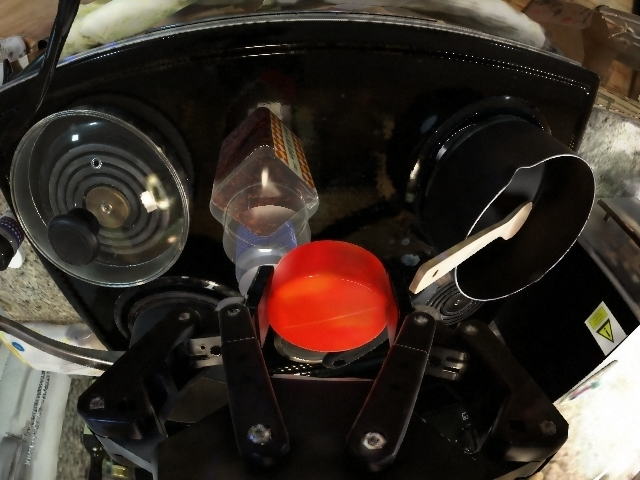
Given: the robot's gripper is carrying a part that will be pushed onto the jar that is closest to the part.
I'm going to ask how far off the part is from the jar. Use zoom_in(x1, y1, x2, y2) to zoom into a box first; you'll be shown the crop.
zoom_in(160, 60, 460, 360)
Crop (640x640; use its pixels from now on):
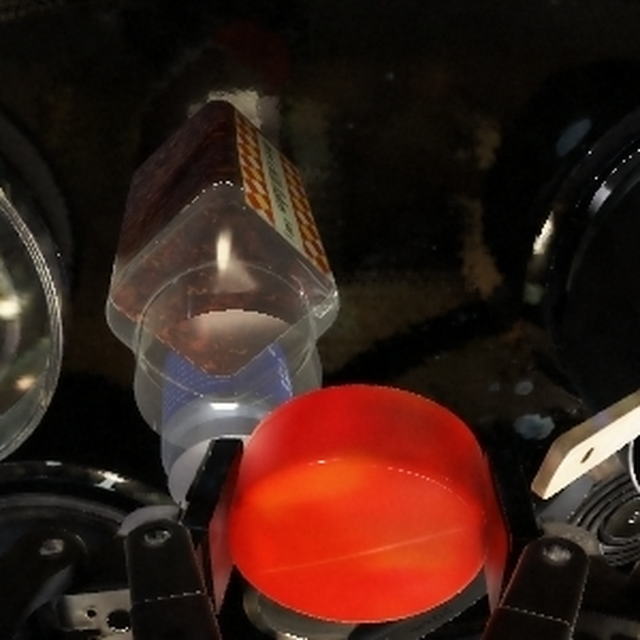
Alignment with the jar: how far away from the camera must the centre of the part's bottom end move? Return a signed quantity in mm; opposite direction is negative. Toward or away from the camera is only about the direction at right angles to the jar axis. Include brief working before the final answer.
Leading end at (362, 478), jar at (228, 389)
Gap along the axis ≈ 36.6 mm
Pushed straight on, it lands at (334, 377)
Its miss has a component of 7.9 px farther from the camera
Scale that way ≈ 2.84 px/mm
Offset = 7.9 / 2.84 = 2.8 mm
Final answer: -2.8
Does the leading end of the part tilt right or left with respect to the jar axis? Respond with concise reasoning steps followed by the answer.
Leading end at (362, 478)
20 mm back along its center line: (358, 545)
If it were straight, that would be at (381, 547)
The difference has a component of 22.3 px left
At about 4.73 px/mm, that's 22.3 / 4.73 = 4.7 mm
Its tail end leans asin(4.7 / 20) = 14° that way, so its leading end points right
Final answer: Right
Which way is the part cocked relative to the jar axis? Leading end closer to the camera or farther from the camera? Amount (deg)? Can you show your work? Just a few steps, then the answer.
If it were straight, the part would be seen about 50° from end-on
It's seen about 45° from end-on
Its tail end leans 50 - 45 = 5° closer to the camera, so its leading end points farther from the camera
Final answer: 5 degrees farther
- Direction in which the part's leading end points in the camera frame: [0.06, -0.60, 0.80]
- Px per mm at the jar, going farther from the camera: 2.9
